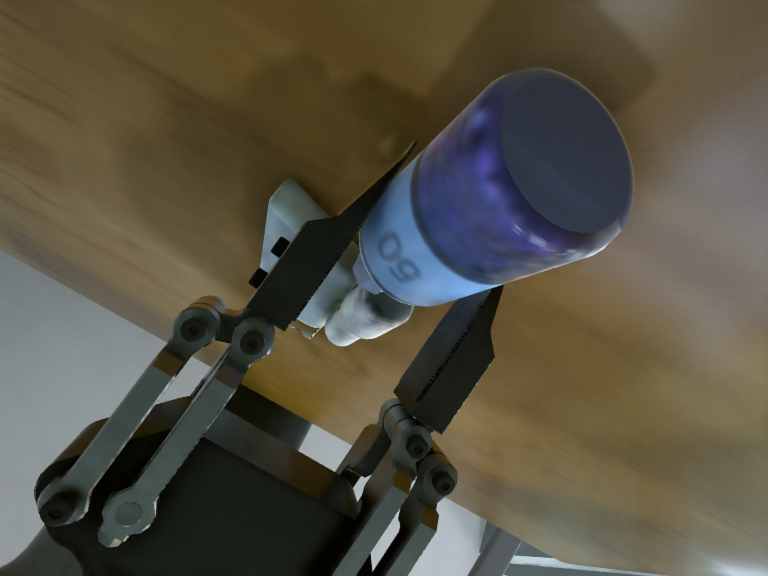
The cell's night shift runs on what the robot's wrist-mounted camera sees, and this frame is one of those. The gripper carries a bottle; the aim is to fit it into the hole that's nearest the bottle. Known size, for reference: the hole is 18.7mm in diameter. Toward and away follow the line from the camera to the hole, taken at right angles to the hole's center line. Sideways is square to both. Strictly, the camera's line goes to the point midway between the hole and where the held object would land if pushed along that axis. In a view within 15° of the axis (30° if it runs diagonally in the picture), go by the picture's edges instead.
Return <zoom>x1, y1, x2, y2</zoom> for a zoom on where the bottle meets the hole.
<zoom>270, 130, 510, 370</zoom>
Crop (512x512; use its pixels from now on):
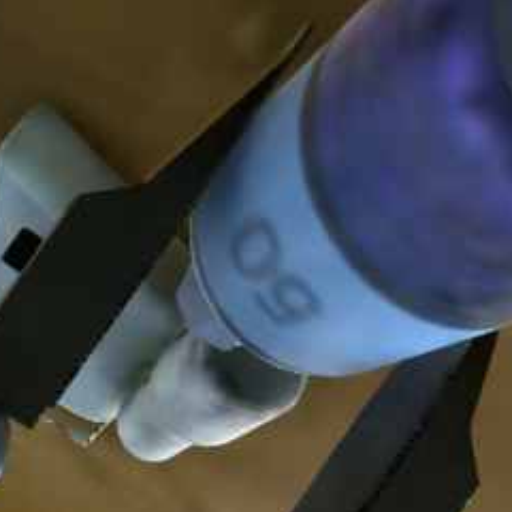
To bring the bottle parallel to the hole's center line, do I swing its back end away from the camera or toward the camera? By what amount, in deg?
10° away
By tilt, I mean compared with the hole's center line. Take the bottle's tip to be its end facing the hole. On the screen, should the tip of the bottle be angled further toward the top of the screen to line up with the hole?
No
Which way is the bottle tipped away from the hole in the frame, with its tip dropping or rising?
rising
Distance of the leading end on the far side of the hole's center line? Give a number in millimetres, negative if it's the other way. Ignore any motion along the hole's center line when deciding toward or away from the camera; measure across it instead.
-3
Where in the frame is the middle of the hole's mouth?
(258, 355)
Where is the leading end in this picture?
(223, 301)
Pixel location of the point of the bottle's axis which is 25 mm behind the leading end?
(284, 264)
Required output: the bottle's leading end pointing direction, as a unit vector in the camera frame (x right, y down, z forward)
[-0.39, 0.19, 0.90]
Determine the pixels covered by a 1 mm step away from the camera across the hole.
4.5
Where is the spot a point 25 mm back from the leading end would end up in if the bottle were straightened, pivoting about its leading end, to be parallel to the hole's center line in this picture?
(298, 242)
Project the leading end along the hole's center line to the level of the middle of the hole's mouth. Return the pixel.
(210, 311)
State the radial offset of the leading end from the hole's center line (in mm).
12
